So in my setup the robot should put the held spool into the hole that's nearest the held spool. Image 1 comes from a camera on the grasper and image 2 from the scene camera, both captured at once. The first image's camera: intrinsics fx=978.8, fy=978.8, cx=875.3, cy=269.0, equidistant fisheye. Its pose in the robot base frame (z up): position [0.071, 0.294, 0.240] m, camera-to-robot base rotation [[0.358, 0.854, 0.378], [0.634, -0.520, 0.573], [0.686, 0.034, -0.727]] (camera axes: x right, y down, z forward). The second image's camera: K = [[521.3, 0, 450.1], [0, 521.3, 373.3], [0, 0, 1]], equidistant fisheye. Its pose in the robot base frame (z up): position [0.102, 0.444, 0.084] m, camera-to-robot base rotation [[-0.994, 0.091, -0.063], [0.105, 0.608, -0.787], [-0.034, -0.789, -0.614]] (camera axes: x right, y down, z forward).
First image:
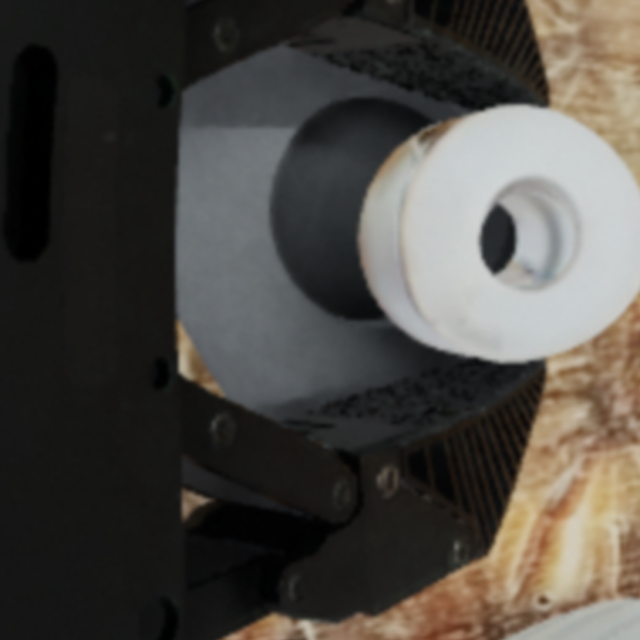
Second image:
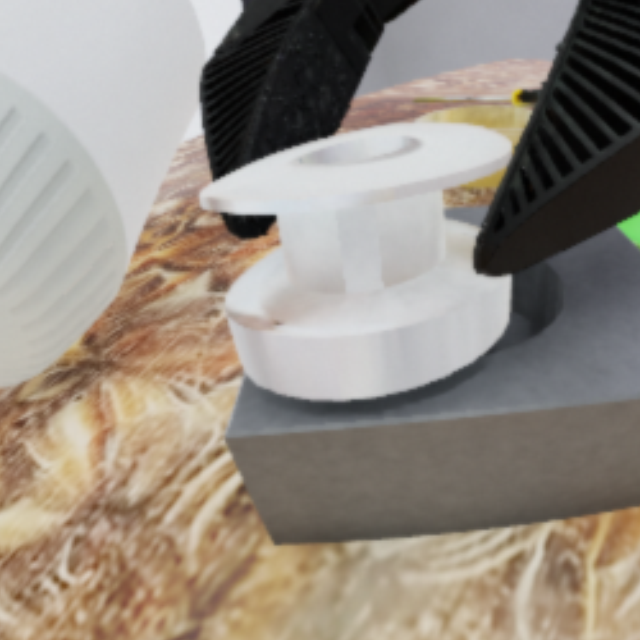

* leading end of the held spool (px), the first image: [478, 239]
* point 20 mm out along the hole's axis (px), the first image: [419, 209]
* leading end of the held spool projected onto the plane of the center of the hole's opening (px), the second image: [371, 326]
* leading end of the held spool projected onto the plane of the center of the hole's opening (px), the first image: [472, 239]
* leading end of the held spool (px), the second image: [368, 309]
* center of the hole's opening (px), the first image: [393, 211]
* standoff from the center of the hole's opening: 4 mm
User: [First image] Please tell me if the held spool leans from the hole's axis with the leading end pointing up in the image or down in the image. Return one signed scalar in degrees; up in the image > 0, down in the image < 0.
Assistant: 0
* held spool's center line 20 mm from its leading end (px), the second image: [356, 210]
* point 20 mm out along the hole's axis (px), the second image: [436, 200]
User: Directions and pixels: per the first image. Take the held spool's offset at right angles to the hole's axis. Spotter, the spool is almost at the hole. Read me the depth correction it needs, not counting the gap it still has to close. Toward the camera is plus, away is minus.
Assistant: +18 mm
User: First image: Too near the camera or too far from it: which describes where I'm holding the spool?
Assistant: Too far from it.
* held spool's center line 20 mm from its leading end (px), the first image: [511, 240]
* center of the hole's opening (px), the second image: [440, 288]
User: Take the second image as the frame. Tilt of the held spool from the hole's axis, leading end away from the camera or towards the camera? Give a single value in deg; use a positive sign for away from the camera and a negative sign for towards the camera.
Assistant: 0
